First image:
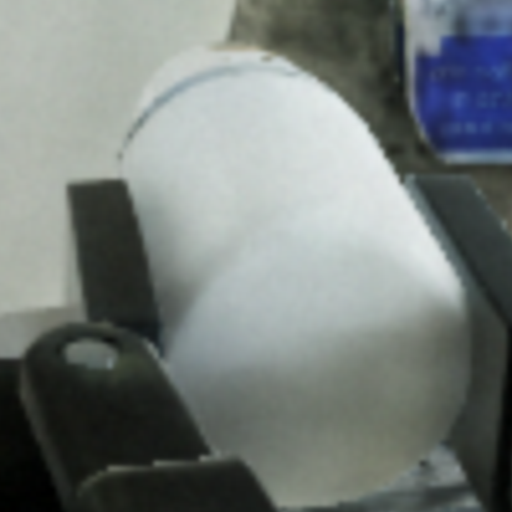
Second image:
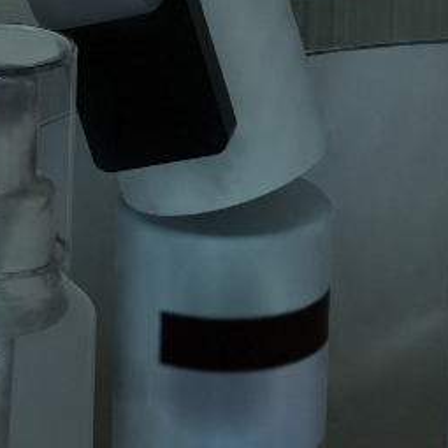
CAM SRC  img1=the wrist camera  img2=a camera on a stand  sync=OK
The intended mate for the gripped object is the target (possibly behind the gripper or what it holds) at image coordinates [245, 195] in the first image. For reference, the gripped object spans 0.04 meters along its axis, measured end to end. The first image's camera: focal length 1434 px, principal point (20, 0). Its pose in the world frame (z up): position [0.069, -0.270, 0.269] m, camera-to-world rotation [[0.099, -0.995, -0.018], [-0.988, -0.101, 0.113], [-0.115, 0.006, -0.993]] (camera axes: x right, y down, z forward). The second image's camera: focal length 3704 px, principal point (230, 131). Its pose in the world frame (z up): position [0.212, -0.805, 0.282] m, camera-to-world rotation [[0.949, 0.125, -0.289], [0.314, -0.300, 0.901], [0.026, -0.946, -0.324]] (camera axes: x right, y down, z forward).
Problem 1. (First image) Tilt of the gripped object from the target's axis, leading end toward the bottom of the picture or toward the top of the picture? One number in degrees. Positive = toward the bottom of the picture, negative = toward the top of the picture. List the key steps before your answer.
Leading end at (247, 200)
30 mm back along its center line: (292, 322)
If it were straight, that would be at (259, 241)
The difference has a component of 82.6 px toward the bottom of the picture
At about 9.48 px/mm, that's 82.6 / 9.48 = 8.7 mm
Its rear end leans asin(8.7 / 30) = 17° that way, so its leading end points toward the top of the picture
=> -17
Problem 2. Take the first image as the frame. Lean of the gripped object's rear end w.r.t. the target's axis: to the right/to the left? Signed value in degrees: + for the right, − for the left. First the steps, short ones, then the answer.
Leading end at (247, 200)
30 mm back along its center line: (292, 322)
If it were straight, that would be at (259, 241)
The difference has a component of 33.9 px to the right
At about 9.63 px/mm, that's 33.9 / 9.63 = 3.5 mm
Its rear end leans asin(3.5 / 30) = 7° that way, so its leading end points to the left
=> +7
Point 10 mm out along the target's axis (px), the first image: (248, 206)
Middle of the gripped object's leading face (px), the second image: (227, 164)
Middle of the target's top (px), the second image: (225, 197)
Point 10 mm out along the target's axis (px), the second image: (227, 137)
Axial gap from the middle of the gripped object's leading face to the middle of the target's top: 5.4 mm
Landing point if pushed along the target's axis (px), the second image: (226, 197)
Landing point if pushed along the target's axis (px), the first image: (245, 194)
